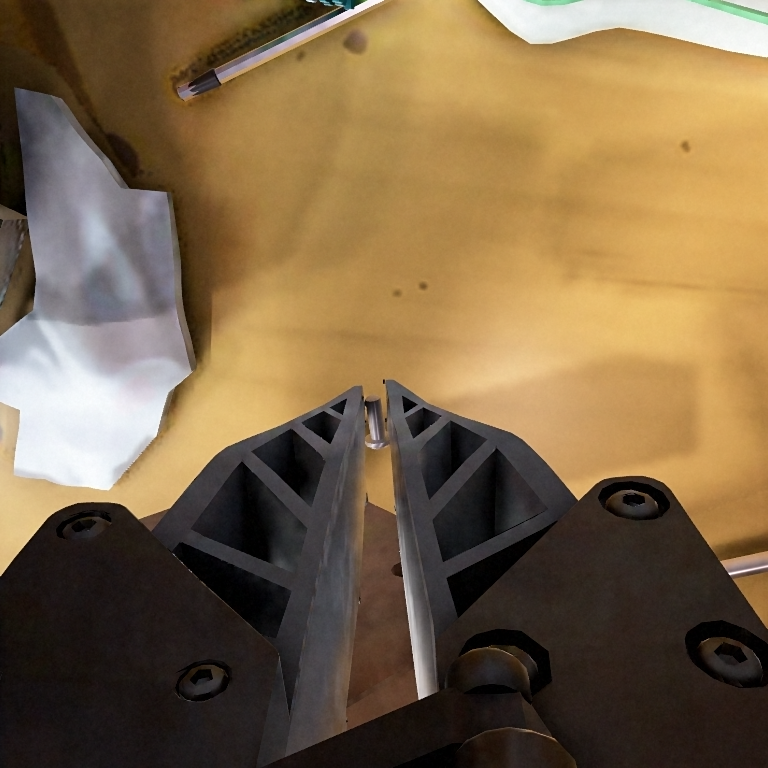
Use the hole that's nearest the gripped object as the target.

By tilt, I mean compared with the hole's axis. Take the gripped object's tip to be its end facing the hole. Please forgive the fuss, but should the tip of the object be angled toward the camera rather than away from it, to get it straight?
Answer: Yes

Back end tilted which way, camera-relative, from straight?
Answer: Toward the camera.

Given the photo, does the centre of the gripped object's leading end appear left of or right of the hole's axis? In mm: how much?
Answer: 1.8 mm left

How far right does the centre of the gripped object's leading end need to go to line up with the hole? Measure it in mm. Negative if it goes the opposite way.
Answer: +1.8

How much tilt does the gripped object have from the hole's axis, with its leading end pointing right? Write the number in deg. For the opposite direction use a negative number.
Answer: +1

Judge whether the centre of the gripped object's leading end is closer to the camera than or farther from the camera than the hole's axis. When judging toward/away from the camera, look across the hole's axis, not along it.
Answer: closer

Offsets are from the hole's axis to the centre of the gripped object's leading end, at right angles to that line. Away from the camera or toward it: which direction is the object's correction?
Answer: Away from the camera.
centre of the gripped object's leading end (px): (380, 446)
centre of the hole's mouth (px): (406, 568)
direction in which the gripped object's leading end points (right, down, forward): [0.14, 0.93, 0.35]
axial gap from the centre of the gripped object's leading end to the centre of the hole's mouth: 27.6 mm
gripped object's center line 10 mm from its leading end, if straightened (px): (372, 393)
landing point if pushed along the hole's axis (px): (398, 580)
